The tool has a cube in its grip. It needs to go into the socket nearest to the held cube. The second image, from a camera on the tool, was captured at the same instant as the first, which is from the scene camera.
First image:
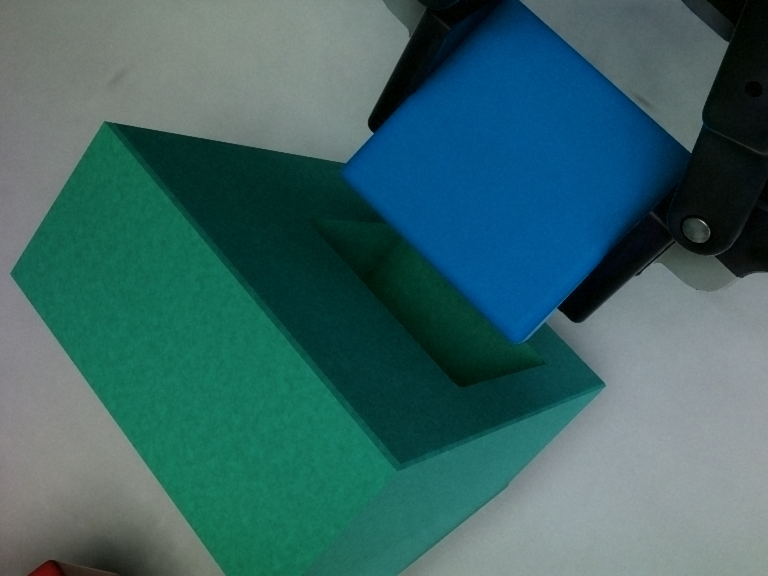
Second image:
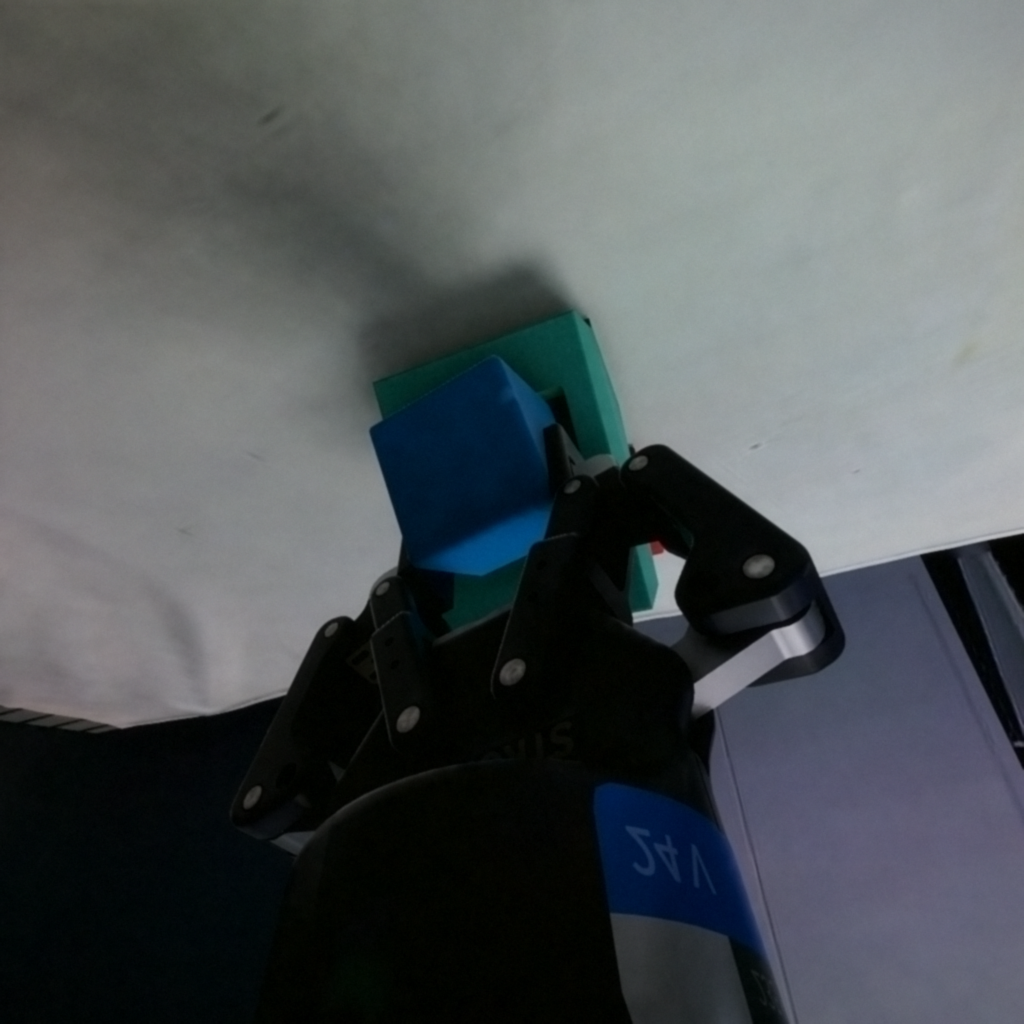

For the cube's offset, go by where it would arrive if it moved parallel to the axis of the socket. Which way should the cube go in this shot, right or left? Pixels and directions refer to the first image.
It should go right.
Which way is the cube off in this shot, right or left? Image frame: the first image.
It's off to the left.
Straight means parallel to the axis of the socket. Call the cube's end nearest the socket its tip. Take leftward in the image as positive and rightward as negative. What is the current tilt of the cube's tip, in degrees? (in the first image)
4°
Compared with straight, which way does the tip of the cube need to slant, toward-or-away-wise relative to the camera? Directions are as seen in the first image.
Away from the camera
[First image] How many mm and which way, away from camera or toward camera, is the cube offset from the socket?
7.2 mm toward the camera.
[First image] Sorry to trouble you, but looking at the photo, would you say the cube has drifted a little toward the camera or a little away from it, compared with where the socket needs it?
toward
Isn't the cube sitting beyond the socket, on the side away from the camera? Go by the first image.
No
